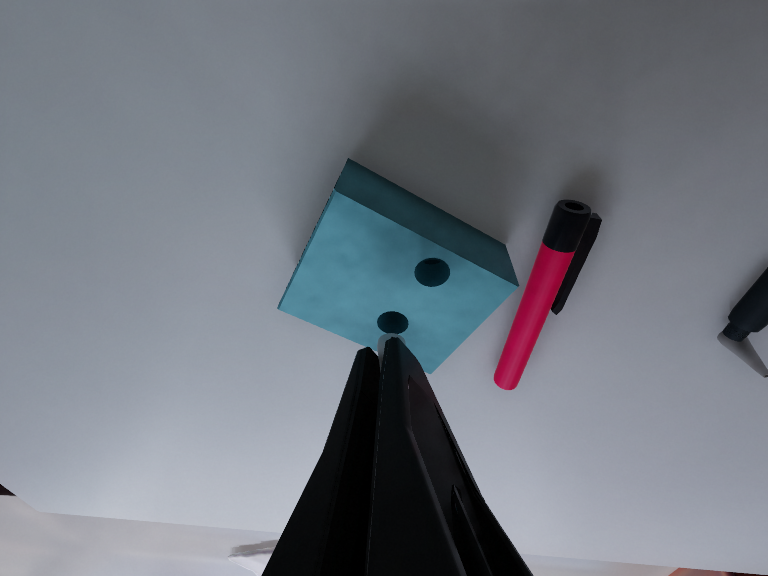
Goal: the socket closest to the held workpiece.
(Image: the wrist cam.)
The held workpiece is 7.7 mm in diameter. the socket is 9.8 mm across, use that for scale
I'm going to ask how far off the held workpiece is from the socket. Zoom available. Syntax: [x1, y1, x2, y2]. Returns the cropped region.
[340, 270, 440, 370]
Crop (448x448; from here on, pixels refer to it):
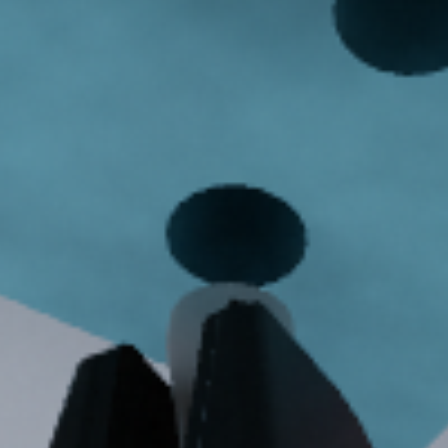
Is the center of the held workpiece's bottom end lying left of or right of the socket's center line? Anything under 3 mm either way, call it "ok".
ok
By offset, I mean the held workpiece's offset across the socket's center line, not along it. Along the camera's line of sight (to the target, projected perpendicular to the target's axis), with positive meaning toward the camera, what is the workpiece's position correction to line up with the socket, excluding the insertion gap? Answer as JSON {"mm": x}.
{"mm": -4.9}
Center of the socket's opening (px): [236, 238]
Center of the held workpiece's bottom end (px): [231, 326]
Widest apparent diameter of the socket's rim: 142 px
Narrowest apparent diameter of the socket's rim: 103 px
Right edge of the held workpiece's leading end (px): [294, 331]
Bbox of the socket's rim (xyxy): [165, 185, 306, 288]
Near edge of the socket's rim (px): [240, 184]
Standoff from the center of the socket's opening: 13.1 mm
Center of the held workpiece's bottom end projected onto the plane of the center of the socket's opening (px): [243, 186]
